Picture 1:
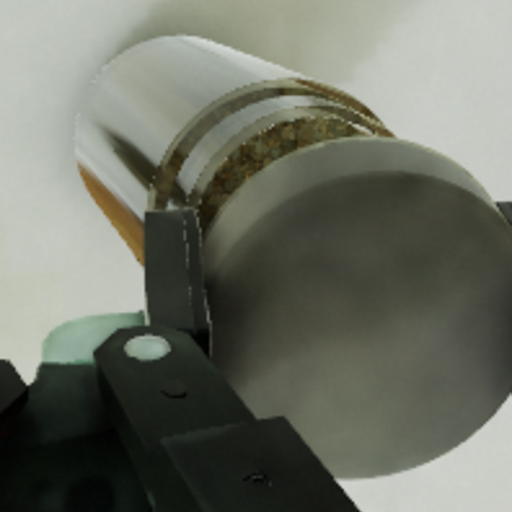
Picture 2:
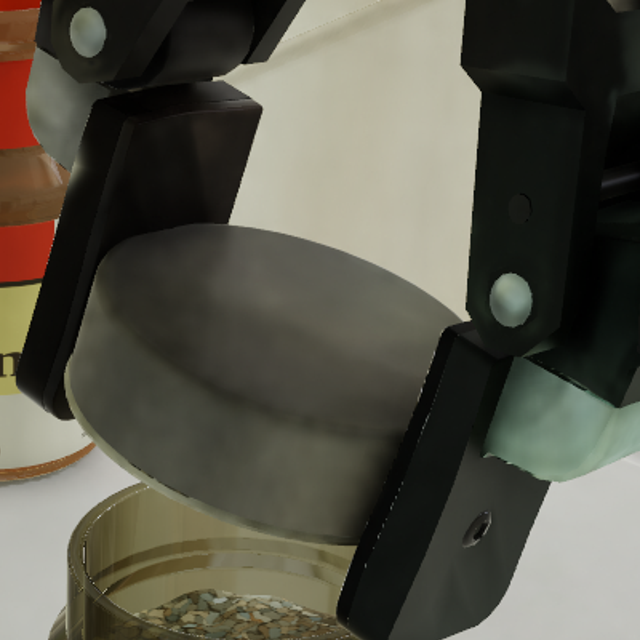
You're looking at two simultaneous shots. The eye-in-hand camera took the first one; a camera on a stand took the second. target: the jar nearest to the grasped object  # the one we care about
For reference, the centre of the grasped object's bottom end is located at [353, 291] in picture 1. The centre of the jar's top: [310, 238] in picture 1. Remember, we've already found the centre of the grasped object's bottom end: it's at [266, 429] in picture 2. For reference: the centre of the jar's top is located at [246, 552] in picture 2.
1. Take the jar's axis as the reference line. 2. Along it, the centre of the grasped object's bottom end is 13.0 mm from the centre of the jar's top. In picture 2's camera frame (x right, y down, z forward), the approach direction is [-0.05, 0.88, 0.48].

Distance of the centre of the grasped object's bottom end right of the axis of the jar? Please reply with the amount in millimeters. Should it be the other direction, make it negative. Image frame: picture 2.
1.6
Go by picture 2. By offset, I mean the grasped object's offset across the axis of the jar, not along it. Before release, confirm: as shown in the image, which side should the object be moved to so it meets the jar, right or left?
Left
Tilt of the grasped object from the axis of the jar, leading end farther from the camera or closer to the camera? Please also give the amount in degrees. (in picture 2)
Farther, 1°
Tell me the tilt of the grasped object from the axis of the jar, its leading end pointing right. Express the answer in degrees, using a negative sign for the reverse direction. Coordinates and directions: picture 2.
-13
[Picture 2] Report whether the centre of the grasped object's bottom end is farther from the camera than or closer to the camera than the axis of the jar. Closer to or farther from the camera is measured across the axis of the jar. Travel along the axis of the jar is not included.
Farther
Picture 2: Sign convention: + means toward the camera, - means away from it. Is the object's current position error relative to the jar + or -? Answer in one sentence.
The error is -.
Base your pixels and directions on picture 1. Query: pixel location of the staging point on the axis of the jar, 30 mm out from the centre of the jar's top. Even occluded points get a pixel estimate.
[393, 301]
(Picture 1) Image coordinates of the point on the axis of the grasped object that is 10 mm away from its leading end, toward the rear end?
[367, 326]
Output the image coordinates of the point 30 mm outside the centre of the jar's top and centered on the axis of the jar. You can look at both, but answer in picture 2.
[257, 302]
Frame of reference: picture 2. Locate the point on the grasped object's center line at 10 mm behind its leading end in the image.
[292, 350]
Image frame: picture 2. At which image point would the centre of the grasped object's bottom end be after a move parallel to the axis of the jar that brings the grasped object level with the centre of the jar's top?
[261, 533]
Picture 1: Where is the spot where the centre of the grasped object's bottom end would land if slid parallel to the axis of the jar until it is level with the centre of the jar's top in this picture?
[320, 265]
